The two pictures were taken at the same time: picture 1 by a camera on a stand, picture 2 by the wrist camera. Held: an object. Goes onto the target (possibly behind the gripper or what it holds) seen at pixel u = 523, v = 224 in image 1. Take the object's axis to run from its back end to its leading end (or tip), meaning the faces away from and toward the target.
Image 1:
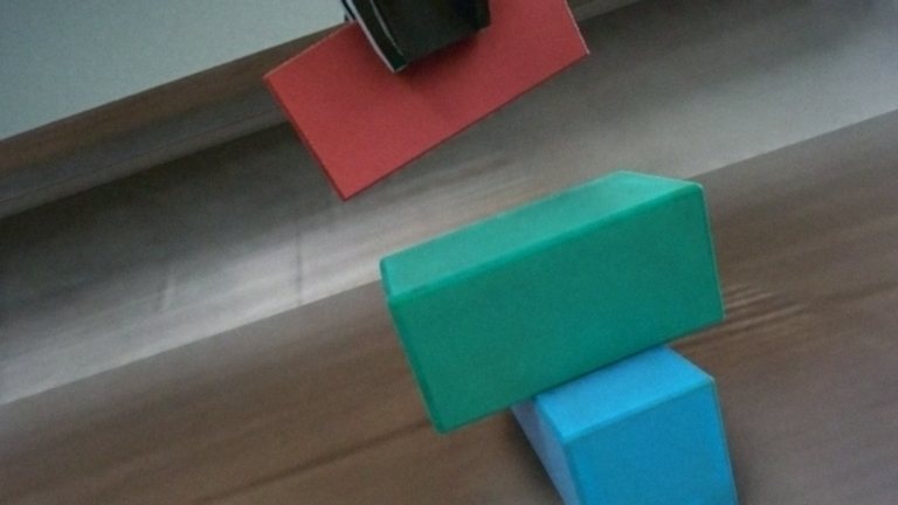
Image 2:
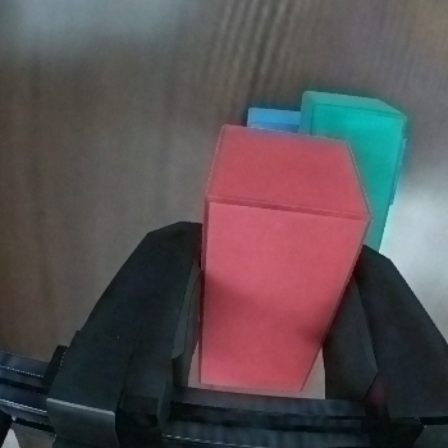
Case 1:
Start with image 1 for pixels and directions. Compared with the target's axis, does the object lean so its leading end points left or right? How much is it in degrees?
right, 12°

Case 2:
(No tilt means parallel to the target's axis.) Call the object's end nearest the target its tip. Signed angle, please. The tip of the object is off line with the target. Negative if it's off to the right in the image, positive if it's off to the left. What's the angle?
-12°

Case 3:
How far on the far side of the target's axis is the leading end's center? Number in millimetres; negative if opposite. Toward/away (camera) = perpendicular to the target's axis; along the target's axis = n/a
24.8

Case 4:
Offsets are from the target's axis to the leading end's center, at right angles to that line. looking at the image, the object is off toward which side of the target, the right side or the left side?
the left side

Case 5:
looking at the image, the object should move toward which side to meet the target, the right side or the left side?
the right side

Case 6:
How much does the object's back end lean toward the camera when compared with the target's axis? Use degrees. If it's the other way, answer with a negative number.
1

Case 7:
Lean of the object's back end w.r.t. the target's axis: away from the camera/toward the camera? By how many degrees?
toward, 1°

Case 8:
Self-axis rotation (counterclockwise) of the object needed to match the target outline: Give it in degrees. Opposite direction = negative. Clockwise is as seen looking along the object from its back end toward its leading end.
3

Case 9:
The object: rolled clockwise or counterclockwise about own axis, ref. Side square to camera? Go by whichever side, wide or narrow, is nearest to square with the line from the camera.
counterclockwise
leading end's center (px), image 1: (456, 128)
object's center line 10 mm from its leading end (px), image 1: (435, 90)
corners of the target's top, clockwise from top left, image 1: (375, 258), (621, 168), (707, 180), (384, 302)
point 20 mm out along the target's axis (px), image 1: (495, 126)
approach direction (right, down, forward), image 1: [0.31, 0.91, 0.29]
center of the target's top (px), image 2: (347, 204)
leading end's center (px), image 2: (267, 235)
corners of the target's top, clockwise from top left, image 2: (313, 102), (410, 115), (372, 285), (290, 282)
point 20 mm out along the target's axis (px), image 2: (363, 233)
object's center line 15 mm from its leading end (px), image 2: (266, 275)
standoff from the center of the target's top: 20.2 mm
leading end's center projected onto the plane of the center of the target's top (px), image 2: (265, 204)
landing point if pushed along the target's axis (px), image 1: (481, 208)

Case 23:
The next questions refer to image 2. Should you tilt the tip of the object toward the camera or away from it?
away

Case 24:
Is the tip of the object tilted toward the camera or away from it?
toward
